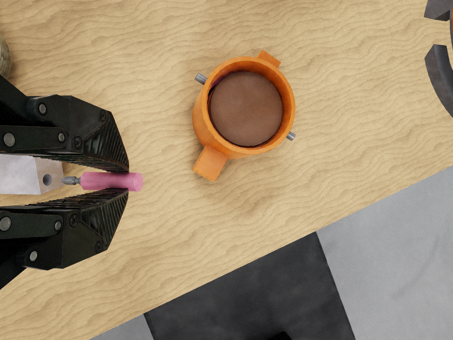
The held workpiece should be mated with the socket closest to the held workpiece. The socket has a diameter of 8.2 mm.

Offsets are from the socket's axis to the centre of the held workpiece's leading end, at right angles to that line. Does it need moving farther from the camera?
Yes.
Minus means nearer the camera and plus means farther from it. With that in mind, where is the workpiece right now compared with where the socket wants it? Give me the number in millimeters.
-4 mm
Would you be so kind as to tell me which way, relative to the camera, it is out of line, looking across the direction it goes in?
Toward the camera
